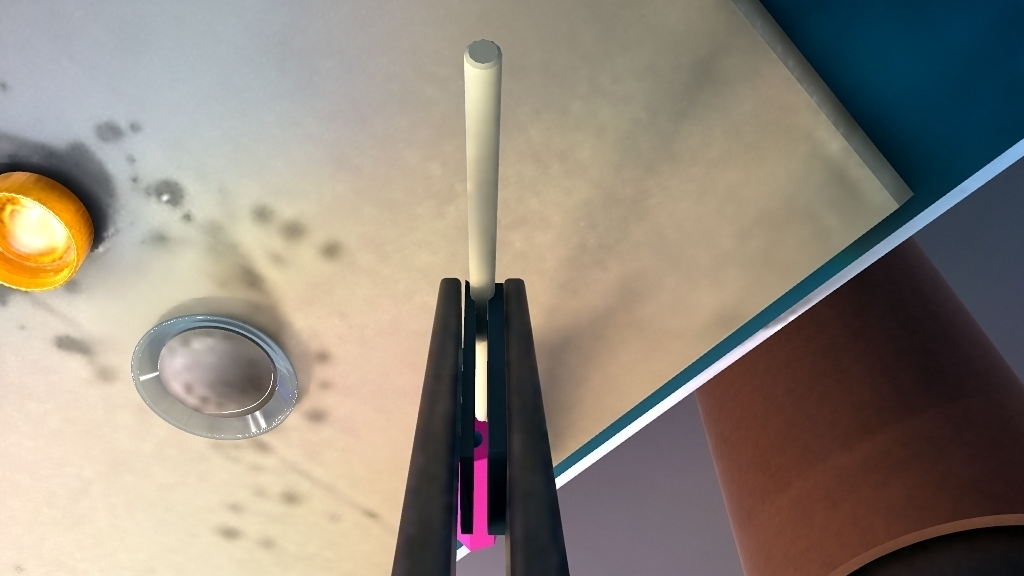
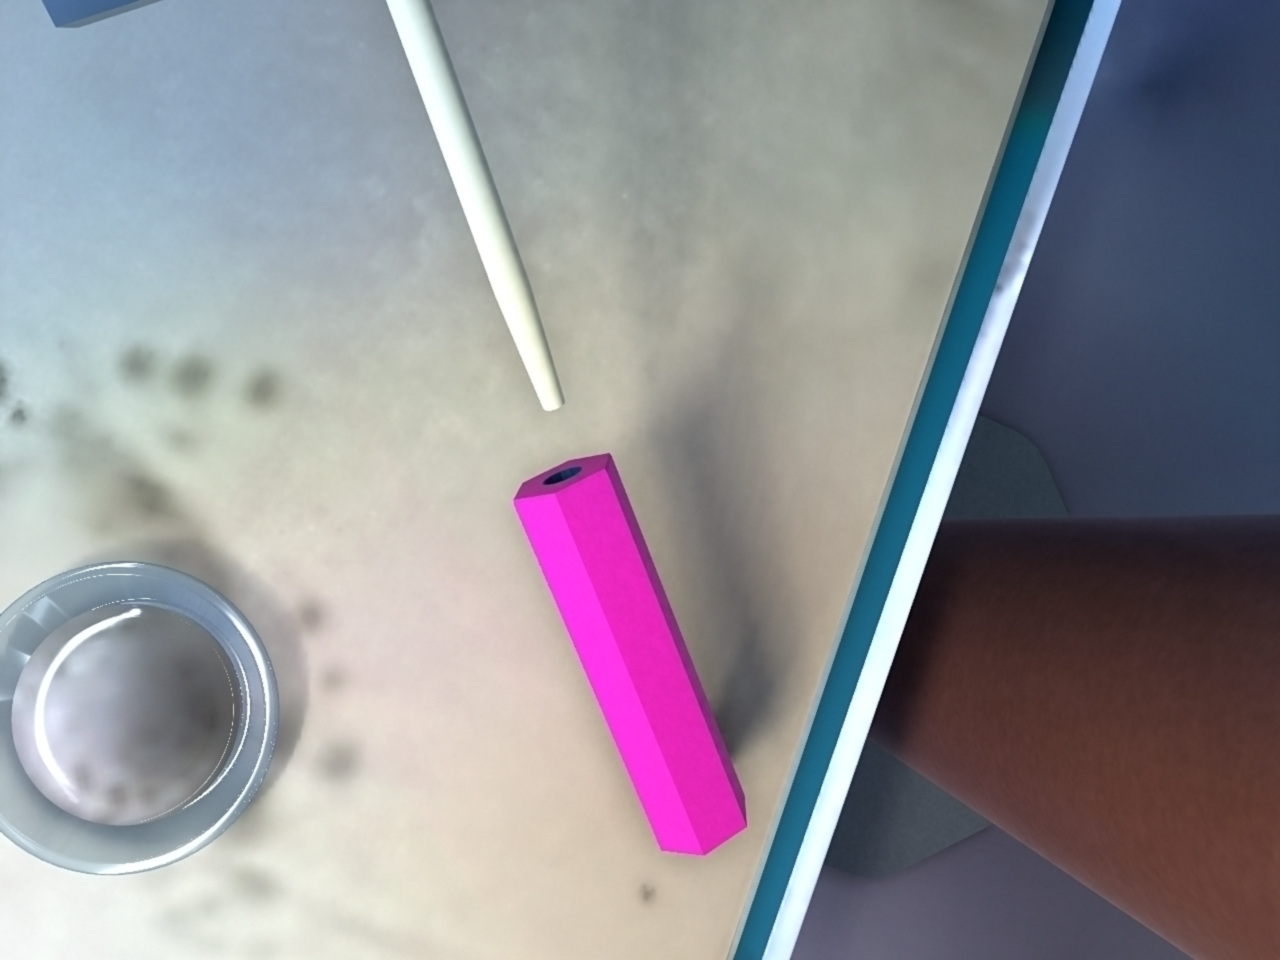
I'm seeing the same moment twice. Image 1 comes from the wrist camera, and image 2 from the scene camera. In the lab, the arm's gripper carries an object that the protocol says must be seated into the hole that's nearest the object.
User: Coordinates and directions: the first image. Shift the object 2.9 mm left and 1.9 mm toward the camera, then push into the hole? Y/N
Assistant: No. Swing the object's tail end 15° away from the camera, pivoting on its leading end. Then make that move, and push it straight in.
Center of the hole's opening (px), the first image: (472, 439)
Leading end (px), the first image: (482, 416)
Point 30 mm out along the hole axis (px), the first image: (469, 380)
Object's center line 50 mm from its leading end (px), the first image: (482, 354)
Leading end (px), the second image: (555, 407)
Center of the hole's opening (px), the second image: (562, 475)
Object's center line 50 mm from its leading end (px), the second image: (422, 38)
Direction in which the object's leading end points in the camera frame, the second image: [0.27, 0.82, 0.50]
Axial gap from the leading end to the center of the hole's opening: 9.1 mm
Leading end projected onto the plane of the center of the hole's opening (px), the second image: (578, 465)
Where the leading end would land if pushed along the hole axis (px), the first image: (482, 432)
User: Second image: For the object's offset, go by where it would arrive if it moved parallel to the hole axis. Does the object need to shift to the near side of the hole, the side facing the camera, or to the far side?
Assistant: near
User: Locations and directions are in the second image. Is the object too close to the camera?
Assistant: No.
